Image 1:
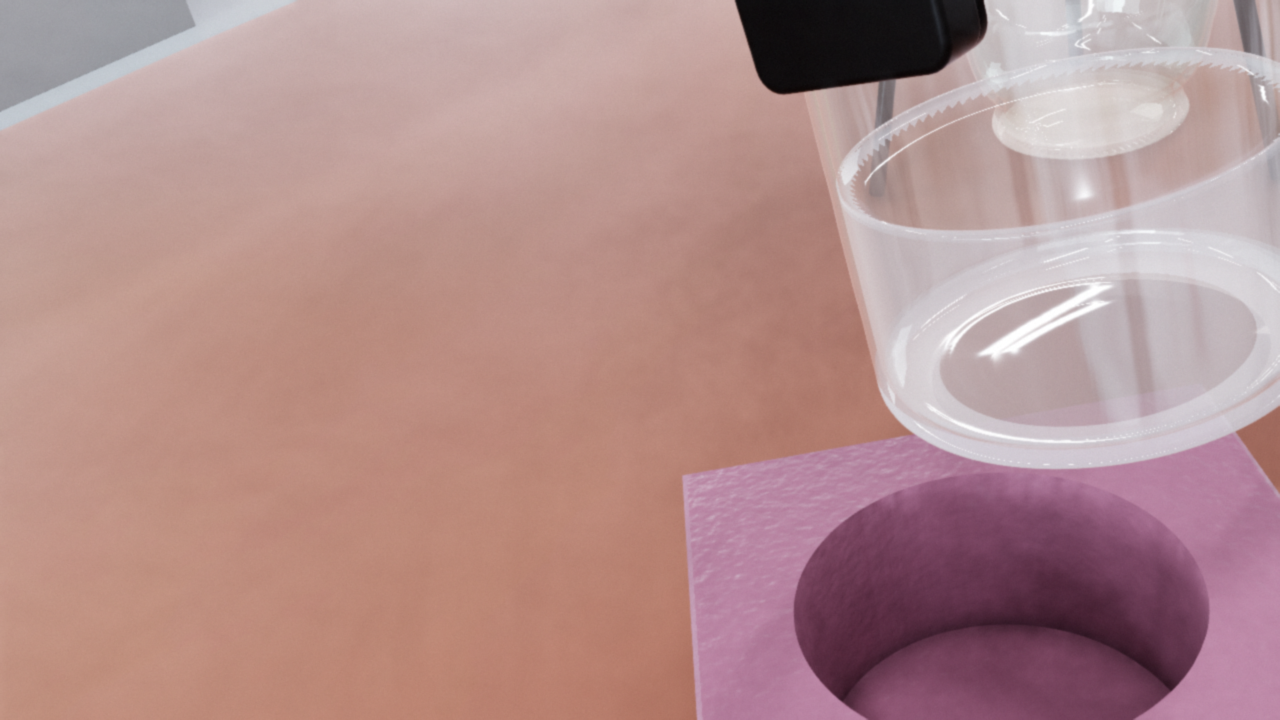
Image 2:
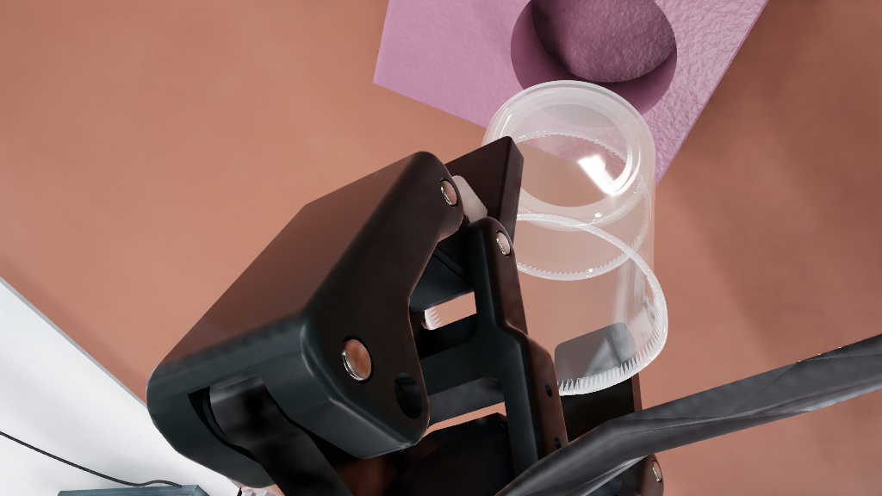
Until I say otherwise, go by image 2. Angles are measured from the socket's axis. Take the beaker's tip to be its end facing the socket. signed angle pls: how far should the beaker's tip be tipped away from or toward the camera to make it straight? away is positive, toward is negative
-5°
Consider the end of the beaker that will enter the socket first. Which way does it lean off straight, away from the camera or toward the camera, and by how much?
Away from the camera, 5°
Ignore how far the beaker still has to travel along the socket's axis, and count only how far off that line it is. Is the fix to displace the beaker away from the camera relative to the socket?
No
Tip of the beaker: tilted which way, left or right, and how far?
5° to the left
